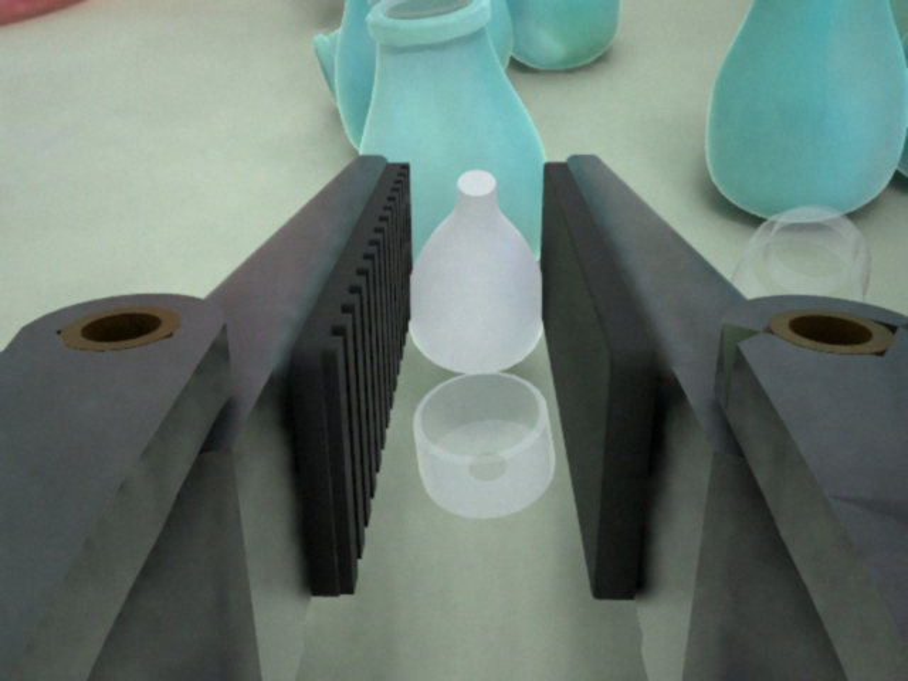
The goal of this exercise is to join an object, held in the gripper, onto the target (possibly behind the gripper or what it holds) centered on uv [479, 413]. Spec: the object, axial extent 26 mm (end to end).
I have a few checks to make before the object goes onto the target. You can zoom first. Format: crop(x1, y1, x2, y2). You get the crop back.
crop(230, 40, 780, 590)
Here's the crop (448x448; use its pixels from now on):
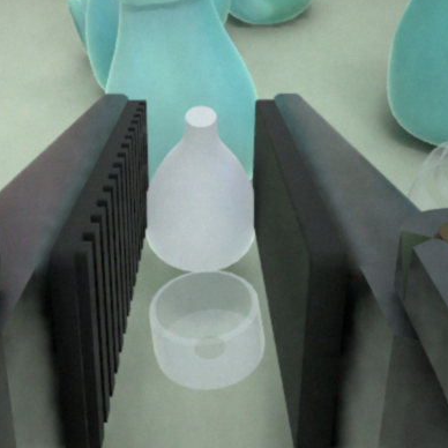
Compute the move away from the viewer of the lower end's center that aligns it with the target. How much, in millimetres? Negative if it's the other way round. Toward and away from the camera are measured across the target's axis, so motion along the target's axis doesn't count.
-9.9
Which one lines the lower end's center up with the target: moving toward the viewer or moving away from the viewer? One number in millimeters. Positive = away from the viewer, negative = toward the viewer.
-9.9
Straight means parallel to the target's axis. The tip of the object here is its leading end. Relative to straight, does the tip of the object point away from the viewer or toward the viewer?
away
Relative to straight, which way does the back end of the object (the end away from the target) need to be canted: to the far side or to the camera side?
Far side
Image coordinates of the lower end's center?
[200, 228]
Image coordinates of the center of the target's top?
[203, 303]
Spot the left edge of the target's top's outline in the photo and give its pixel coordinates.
[148, 311]
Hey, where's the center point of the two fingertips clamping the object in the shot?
[200, 161]
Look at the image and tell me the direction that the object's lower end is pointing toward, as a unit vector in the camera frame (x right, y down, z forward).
[0.01, 0.61, 0.79]
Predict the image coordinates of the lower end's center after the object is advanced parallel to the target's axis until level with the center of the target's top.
[205, 267]
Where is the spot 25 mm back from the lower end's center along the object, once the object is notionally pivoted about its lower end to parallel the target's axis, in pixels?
[181, 99]
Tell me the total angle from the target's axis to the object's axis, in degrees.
16.1°
